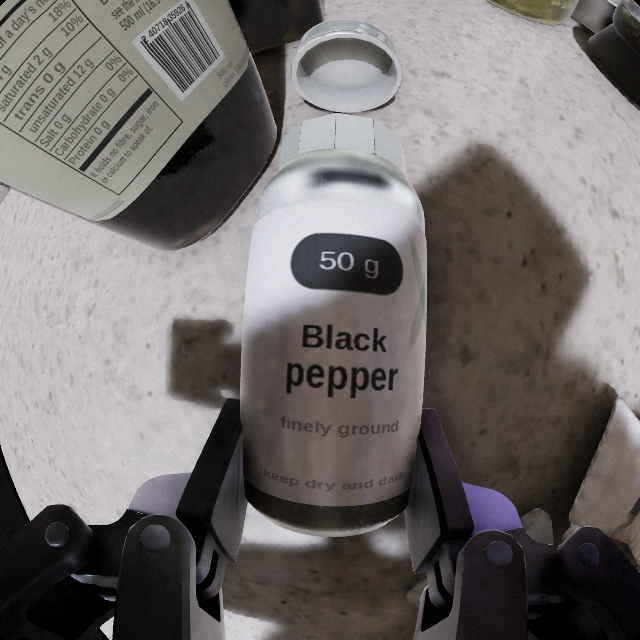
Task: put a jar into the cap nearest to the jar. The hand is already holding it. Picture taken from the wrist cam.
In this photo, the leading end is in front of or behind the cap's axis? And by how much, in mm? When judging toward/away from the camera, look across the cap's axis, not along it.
2.2 mm in front

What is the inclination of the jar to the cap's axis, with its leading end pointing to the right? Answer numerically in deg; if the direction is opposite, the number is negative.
1

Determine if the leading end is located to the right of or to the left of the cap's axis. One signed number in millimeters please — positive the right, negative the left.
-1.9
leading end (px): (342, 156)
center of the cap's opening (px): (346, 76)
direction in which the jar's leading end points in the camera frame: [0.06, -0.99, 0.14]
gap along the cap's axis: 44.2 mm
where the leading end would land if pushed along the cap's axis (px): (341, 72)
